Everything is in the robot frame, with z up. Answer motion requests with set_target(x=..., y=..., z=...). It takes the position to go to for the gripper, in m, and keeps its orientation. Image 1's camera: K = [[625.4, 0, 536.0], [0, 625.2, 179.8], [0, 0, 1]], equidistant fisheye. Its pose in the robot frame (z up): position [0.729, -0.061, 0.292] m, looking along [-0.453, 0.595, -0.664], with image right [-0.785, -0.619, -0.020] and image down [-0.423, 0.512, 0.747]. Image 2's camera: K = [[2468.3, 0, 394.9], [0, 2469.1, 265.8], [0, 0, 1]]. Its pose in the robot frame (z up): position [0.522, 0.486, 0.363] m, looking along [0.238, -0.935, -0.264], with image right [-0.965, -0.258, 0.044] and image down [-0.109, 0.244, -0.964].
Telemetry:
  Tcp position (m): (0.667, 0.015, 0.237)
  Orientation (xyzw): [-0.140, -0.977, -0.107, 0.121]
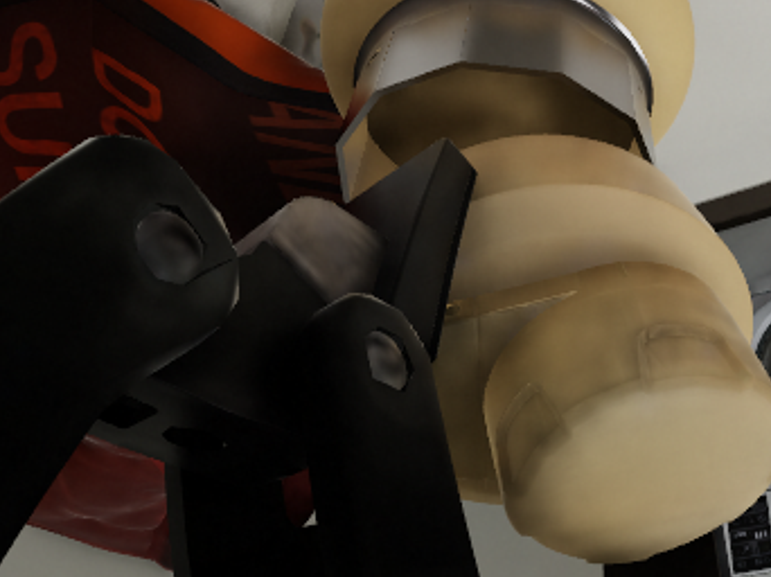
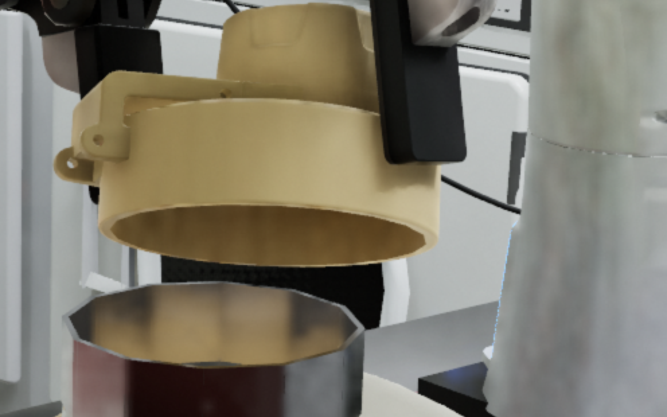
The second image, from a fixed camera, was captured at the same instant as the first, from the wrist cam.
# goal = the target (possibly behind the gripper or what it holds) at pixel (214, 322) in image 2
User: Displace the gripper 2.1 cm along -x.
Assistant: set_target(x=0.646, y=0.015, z=0.237)
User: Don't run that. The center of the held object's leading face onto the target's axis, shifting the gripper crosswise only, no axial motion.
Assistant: set_target(x=0.679, y=0.012, z=0.237)
